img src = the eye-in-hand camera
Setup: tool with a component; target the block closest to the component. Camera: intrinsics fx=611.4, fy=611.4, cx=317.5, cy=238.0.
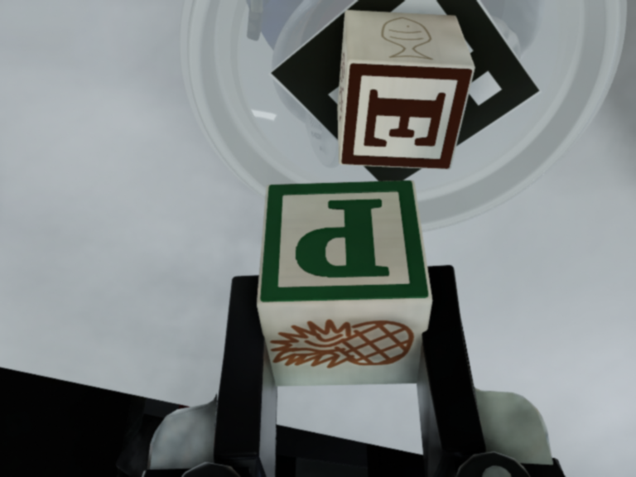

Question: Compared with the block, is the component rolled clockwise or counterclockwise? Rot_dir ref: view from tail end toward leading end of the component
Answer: counterclockwise
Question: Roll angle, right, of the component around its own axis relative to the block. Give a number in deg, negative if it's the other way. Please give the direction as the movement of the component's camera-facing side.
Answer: -5
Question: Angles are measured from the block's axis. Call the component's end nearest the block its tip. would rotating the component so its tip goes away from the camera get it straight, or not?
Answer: yes
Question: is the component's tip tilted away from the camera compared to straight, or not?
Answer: no
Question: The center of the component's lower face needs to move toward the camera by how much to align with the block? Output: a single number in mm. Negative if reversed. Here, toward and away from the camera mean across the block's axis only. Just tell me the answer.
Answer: 5.8
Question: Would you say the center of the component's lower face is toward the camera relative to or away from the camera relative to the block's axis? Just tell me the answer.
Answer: away
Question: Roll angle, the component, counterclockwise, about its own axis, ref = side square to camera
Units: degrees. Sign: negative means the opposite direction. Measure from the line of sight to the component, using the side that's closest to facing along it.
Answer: 0
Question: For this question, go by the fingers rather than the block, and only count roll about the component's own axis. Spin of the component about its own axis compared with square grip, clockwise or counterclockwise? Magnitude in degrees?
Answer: clockwise, 1°
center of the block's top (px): (403, 120)
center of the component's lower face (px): (341, 229)
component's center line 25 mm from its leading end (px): (344, 328)
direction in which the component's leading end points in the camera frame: [0.00, -0.75, 0.66]
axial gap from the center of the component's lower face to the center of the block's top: 31.3 mm
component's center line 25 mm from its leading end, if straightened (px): (343, 319)
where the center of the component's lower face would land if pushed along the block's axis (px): (338, 147)
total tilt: 6°
